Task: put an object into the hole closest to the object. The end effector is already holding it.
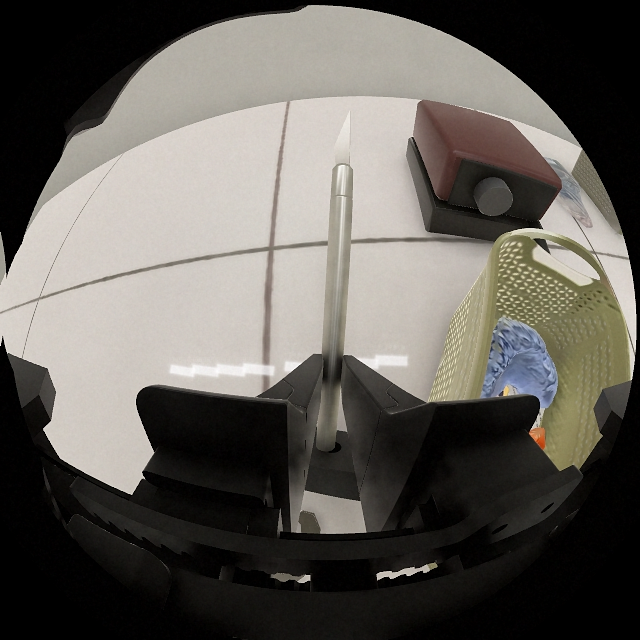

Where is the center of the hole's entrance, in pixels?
(331, 446)
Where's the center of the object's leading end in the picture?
(325, 447)
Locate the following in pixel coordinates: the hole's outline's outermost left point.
(320, 445)
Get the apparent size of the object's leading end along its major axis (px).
19
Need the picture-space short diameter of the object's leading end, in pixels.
11
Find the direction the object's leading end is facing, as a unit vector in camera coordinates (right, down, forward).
[-0.05, 0.98, 0.16]
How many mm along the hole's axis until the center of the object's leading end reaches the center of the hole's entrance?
1.4 mm
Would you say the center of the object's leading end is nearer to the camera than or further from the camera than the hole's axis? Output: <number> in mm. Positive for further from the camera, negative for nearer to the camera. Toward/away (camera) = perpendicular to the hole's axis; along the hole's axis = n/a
-2.7
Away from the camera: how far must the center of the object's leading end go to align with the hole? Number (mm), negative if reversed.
2.7
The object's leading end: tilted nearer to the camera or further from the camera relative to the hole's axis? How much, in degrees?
1.3 deg further
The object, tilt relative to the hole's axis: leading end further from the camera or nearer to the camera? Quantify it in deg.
1.3 deg further
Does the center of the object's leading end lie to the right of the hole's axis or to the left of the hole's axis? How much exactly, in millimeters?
2.9 mm left
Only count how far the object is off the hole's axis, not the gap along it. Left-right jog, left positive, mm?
-2.9 mm
